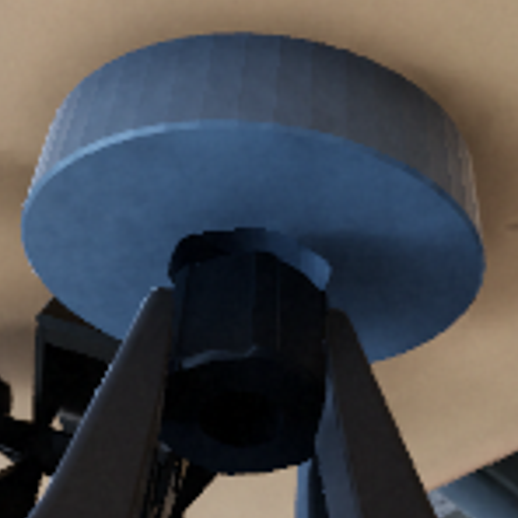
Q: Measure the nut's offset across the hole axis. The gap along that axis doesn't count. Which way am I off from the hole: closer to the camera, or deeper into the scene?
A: Closer to the camera.

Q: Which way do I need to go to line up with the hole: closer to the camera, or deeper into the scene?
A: Deeper into the scene.

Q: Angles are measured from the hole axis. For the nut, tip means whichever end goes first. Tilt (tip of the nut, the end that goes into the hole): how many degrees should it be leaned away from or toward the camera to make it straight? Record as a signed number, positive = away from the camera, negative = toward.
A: -15.5°
